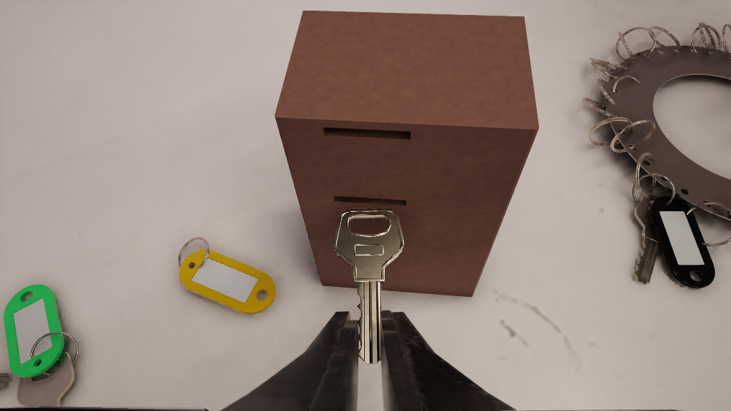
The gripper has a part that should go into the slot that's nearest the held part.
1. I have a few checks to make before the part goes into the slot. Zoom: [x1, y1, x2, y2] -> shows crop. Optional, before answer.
[280, 160, 510, 390]
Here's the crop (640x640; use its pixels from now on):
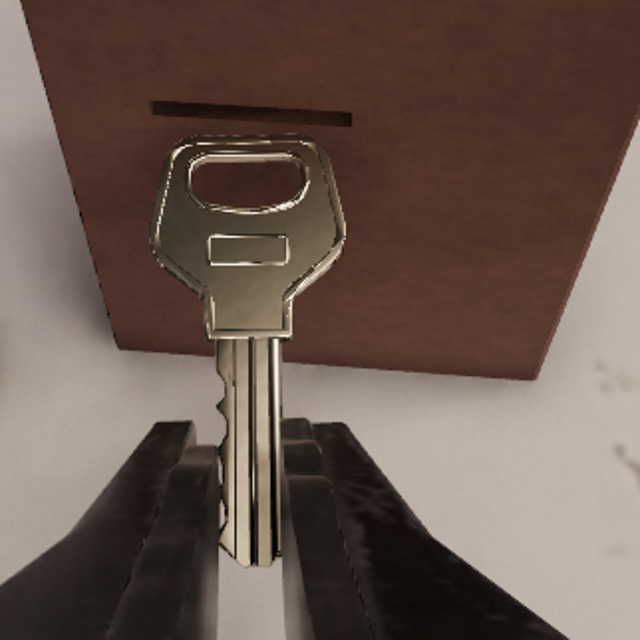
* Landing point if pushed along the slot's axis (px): (248, 121)
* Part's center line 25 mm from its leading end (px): (248, 333)
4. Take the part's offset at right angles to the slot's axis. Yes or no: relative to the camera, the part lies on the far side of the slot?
Yes
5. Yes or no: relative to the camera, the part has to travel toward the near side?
Yes
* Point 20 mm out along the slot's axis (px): (234, 256)
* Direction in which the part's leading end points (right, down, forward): [-0.01, -0.92, 0.39]
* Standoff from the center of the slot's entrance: 2.4 mm
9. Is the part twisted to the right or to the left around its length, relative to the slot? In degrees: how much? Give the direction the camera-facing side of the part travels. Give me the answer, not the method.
0.7 degrees right
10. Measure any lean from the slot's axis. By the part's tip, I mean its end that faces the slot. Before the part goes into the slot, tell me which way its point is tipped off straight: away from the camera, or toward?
Toward
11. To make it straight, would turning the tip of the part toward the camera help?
No
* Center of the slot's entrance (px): (250, 113)
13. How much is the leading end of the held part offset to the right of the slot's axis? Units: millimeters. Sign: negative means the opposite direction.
-0.1
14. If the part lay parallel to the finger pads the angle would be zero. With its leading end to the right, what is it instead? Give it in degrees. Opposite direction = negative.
0.1
